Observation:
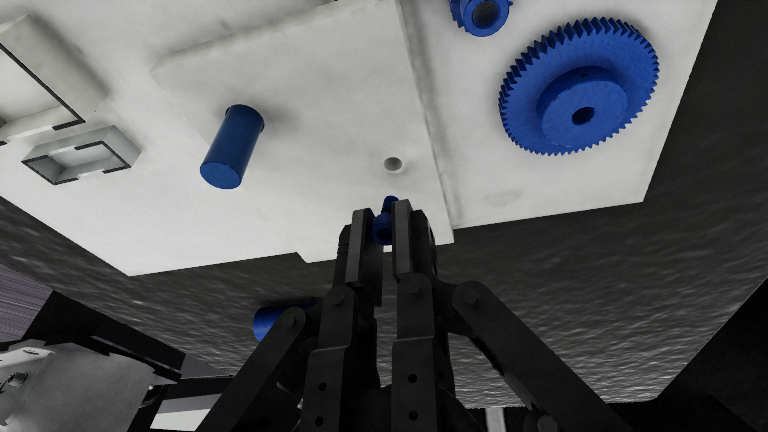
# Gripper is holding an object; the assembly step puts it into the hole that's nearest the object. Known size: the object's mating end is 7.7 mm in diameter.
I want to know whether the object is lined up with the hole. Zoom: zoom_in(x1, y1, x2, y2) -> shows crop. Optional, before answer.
zoom_in(330, 110, 500, 280)
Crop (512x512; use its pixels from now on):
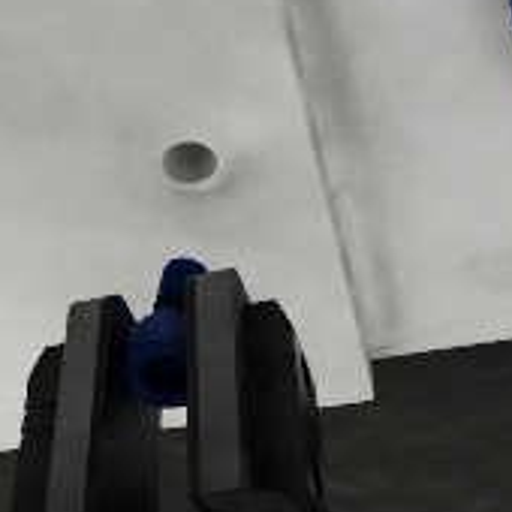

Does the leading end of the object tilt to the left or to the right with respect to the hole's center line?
Right

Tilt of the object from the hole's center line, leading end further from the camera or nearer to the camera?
Further

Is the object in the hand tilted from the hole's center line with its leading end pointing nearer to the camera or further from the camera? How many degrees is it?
Further, 17°

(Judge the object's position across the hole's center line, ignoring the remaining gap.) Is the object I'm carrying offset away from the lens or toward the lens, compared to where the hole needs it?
It's offset away from the lens.

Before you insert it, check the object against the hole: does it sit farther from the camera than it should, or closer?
Farther

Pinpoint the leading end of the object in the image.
(186, 276)

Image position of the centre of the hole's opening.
(189, 163)

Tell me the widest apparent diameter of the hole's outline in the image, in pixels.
54 px

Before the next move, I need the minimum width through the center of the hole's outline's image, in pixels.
40 px

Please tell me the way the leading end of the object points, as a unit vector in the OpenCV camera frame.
[0.13, -0.55, 0.83]

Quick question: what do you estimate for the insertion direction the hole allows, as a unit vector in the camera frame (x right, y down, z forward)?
[0.03, -0.77, 0.63]

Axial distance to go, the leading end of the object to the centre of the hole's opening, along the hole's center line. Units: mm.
20 mm

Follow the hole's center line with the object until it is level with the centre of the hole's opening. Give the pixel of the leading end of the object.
(188, 187)

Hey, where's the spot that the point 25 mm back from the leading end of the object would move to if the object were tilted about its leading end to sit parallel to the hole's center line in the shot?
(183, 407)
